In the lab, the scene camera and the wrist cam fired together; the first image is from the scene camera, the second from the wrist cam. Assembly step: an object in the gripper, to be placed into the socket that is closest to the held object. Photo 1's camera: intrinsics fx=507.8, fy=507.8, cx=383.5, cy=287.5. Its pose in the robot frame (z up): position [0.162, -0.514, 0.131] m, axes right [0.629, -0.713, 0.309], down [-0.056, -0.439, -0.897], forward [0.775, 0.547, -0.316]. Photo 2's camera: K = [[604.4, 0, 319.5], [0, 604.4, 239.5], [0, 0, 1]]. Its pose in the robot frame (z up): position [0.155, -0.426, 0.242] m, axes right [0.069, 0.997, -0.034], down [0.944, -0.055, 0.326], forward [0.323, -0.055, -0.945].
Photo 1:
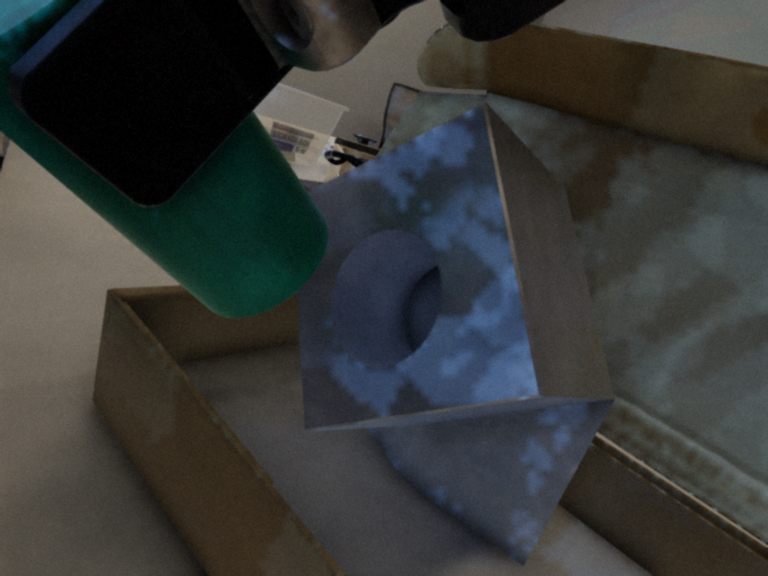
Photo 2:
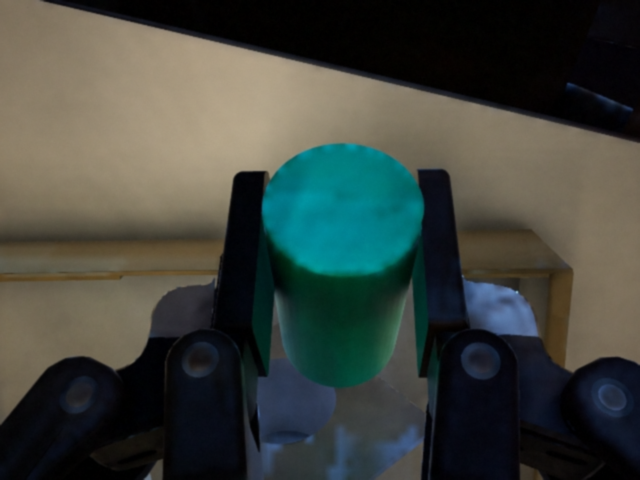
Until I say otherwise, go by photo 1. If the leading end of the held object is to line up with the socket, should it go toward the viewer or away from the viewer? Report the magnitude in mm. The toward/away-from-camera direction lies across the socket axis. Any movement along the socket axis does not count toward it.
Toward, 17 mm
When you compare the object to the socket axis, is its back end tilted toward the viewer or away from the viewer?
Toward
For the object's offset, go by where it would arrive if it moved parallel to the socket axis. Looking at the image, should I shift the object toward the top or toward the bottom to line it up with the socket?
Shift it toward the bottom of the image.
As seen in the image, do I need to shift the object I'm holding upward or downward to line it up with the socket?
downward
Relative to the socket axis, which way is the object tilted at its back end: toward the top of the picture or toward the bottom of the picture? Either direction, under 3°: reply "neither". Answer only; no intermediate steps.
Up
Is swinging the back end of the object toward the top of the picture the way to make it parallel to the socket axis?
No
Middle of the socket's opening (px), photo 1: (381, 297)
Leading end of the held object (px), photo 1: (263, 257)
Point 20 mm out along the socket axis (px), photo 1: (323, 281)
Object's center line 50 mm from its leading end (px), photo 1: (83, 50)
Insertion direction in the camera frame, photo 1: [0.59, 0.18, 0.79]
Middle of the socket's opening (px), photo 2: (280, 397)
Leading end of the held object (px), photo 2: (338, 331)
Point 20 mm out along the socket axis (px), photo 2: (277, 345)
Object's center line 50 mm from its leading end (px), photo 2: (342, 232)
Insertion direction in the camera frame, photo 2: [0.01, 0.85, 0.53]
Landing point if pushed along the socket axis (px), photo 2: (337, 391)
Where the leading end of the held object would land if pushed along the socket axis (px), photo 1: (333, 277)
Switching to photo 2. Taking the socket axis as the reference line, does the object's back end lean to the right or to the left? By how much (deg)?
Left, 1°
